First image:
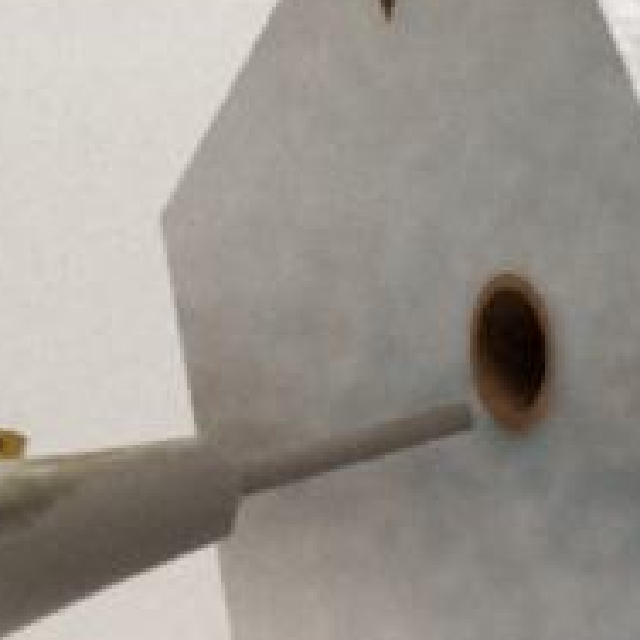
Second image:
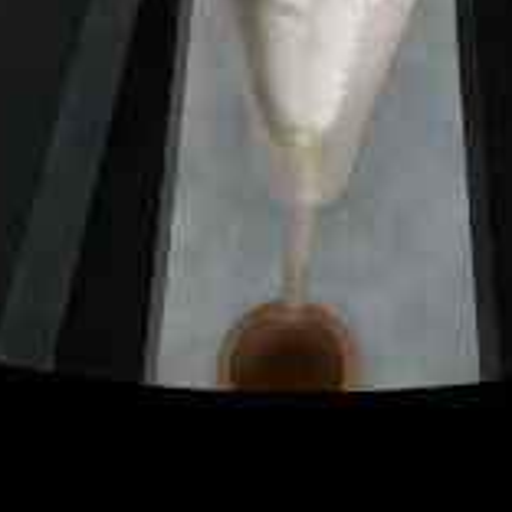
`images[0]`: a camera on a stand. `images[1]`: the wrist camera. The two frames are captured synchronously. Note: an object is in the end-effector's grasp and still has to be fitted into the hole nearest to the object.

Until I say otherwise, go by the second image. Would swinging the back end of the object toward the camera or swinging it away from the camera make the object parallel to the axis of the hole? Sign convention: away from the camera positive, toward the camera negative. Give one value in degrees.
-11

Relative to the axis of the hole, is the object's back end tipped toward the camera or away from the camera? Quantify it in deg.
11 deg away

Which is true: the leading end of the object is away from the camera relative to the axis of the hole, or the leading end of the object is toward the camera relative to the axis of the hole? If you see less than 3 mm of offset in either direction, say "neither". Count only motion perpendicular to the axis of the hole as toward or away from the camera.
away

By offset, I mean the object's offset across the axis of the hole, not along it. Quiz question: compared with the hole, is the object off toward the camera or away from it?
Away from it
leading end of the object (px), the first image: [466, 415]
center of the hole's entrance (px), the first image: [509, 351]
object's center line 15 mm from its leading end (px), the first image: [260, 472]
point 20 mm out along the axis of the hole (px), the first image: [234, 367]
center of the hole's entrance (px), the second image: [287, 368]
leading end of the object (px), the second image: [294, 296]
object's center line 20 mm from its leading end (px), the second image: [303, 152]
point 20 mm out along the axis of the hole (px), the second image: [292, 282]
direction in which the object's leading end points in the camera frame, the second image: [-0.04, 0.67, 0.74]
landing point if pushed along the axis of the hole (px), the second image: [293, 306]
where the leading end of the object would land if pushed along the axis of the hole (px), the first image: [494, 413]

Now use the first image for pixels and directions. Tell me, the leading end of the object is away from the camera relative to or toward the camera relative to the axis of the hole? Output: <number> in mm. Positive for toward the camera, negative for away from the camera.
-2.6

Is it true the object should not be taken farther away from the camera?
Yes
